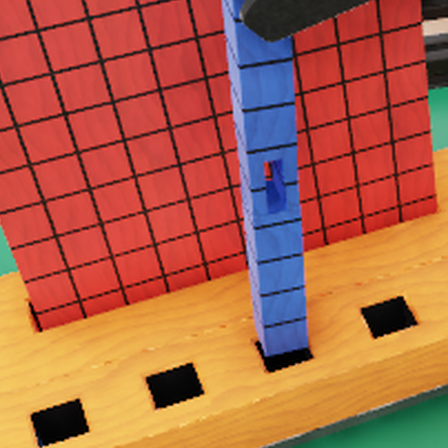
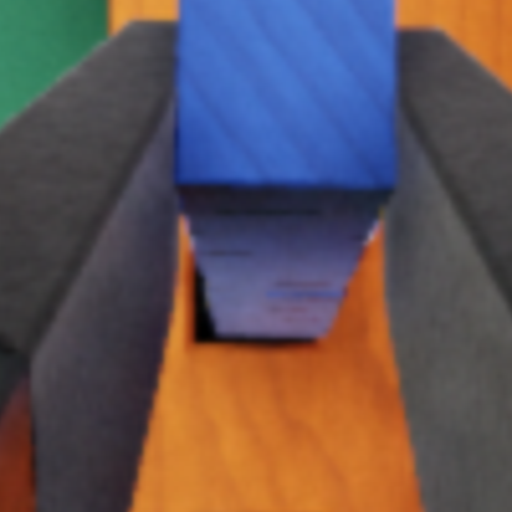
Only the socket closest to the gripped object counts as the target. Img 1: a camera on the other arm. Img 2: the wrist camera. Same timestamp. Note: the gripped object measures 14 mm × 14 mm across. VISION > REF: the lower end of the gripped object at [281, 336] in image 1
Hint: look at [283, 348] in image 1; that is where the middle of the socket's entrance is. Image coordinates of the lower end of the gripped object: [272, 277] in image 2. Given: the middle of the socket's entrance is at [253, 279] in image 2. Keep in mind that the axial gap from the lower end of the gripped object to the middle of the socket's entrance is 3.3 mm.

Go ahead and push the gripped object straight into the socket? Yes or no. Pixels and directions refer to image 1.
No. Swing the gripped object's rear end 5° to the left and 4° further from the camera, pivoting on its leading end. Roll it 2° anticlockwise, as seen from its rear end. Shift the gripped object 2.1 mm nearer to the camera. Then guide it straight in.
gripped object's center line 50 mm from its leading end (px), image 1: [272, 223]
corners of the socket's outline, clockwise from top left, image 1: [252, 339], [300, 324], [316, 357], [266, 373]
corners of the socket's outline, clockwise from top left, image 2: [188, 214], [315, 213], [320, 345], [190, 347]
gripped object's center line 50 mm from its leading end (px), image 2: [275, 233]
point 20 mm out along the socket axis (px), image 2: [266, 250]
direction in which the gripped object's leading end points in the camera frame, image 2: [0.02, 0.35, 0.94]
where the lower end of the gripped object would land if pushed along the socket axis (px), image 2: [270, 282]
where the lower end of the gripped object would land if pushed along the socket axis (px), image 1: [283, 343]
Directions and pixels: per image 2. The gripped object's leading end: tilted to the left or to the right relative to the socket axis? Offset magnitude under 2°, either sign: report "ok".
right
